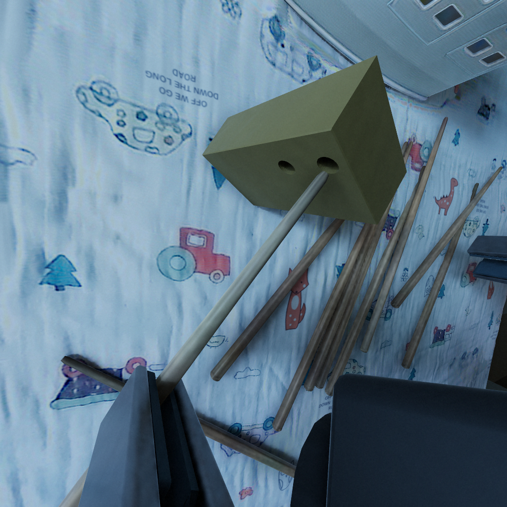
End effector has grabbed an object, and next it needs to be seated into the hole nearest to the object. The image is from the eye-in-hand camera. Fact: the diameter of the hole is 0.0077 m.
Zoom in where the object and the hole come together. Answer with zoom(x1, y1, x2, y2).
zoom(260, 130, 380, 250)
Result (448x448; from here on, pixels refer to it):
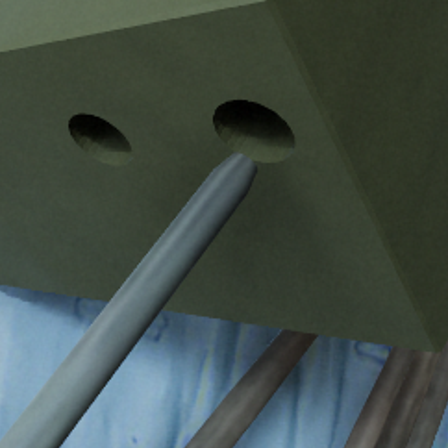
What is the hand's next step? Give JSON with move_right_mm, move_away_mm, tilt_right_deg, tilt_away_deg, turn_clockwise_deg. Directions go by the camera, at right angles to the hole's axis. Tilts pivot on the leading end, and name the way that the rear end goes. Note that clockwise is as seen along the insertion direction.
{"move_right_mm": -0.8, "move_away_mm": 0.6, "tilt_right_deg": 6, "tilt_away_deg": -10, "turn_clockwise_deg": 0}
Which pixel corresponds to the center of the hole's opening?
x=253, y=132
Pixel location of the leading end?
x=245, y=162
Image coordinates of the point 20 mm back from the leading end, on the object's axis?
x=102, y=349
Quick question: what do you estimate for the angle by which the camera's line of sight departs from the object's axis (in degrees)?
68
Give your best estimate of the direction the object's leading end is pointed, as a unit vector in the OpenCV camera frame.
[0.60, -0.79, -0.07]
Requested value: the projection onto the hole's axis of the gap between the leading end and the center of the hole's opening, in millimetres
3.2
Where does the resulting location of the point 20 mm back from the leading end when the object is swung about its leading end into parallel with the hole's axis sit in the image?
x=128, y=355
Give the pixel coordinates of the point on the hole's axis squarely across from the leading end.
x=235, y=162
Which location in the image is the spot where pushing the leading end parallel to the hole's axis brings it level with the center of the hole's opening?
x=263, y=132
